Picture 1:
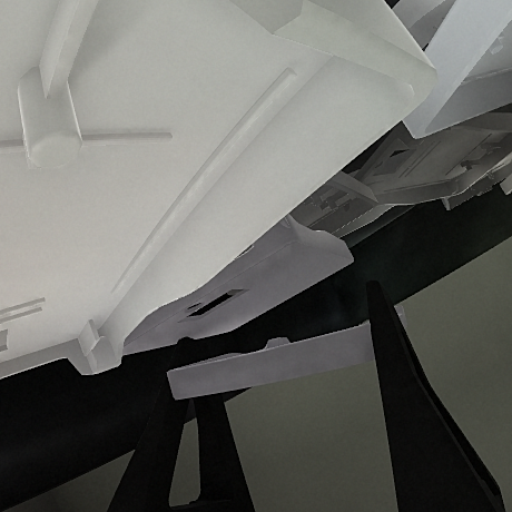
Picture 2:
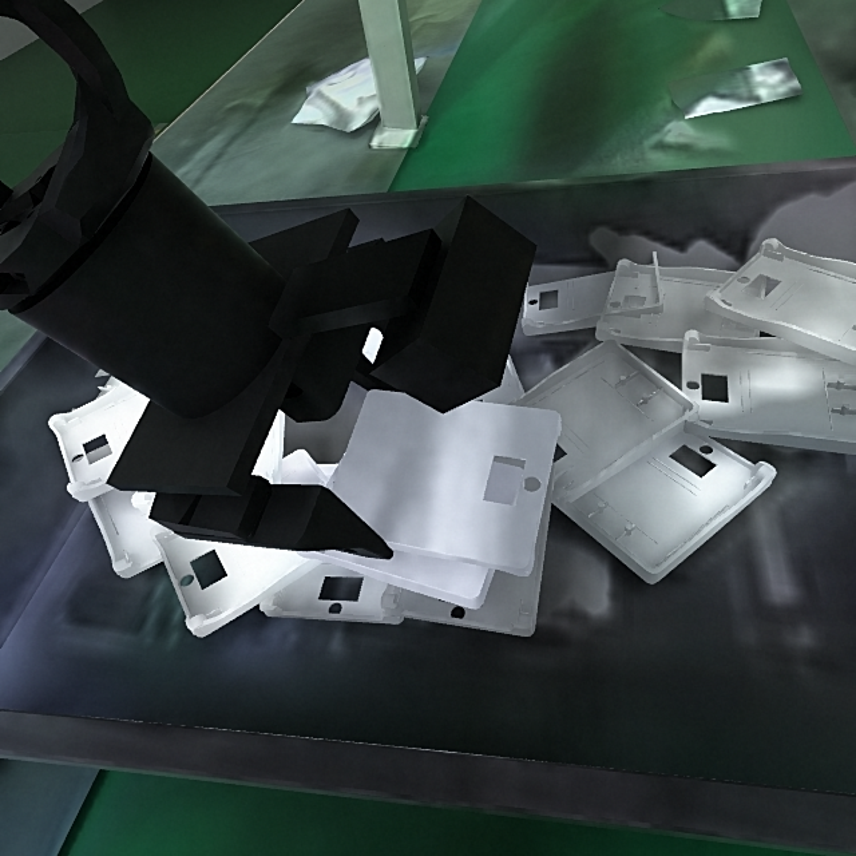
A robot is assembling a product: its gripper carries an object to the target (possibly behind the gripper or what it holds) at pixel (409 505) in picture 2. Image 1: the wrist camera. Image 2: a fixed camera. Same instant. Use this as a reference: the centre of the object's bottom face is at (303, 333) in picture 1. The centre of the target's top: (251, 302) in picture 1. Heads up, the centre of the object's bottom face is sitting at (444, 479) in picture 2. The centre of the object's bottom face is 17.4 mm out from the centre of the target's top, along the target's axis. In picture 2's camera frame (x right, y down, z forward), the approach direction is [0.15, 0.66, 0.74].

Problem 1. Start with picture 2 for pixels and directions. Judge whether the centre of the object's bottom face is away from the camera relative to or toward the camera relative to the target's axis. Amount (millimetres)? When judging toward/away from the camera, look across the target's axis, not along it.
Toward, 4 mm

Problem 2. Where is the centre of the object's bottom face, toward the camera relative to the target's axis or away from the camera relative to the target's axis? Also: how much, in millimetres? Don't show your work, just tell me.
Toward, 4 mm

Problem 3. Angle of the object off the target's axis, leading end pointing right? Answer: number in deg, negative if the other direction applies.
8

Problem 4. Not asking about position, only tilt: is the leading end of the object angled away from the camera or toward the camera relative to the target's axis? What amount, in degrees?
Away, 10 degrees

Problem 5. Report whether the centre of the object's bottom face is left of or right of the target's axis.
Right

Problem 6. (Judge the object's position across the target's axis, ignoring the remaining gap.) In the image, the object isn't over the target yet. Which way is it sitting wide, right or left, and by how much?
Right, 17 mm

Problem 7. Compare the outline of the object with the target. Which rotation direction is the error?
Counterclockwise

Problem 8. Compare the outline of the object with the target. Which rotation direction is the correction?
Clockwise
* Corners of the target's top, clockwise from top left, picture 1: (100, 361), (297, 239), (357, 260), (230, 331)
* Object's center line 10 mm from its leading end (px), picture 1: (310, 359)
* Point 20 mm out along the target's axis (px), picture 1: (278, 354)
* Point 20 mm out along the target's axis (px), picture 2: (401, 478)
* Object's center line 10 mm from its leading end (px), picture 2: (438, 469)
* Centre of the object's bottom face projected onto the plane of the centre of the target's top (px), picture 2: (449, 502)
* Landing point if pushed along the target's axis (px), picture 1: (282, 292)

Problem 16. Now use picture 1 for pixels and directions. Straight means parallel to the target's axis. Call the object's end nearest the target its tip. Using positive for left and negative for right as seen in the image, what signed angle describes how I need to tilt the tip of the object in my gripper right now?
13°
